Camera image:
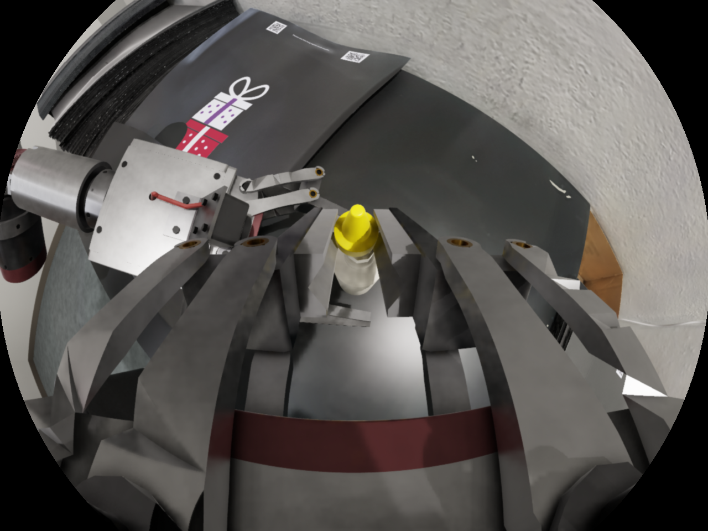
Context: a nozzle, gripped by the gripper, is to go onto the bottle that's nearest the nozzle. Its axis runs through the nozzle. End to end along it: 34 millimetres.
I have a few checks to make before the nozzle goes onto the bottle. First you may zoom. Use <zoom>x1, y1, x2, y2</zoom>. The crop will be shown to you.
<zoom>280, 190, 380, 290</zoom>
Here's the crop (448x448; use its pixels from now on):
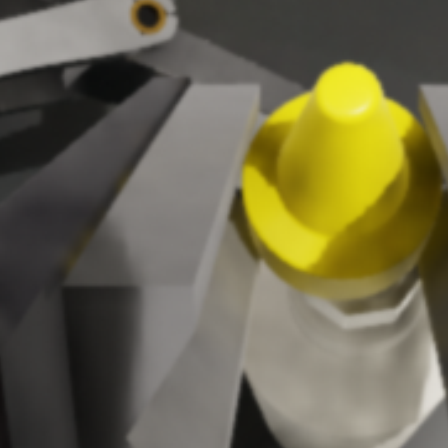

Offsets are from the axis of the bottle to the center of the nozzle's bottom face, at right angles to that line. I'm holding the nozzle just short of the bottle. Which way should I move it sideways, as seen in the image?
Right.
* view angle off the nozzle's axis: 16 deg

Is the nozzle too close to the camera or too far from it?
Too far

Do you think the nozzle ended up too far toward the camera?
No
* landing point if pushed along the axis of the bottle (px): (338, 232)
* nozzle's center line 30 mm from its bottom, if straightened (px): (347, 107)
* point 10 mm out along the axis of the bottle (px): (365, 227)
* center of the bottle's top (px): (362, 250)
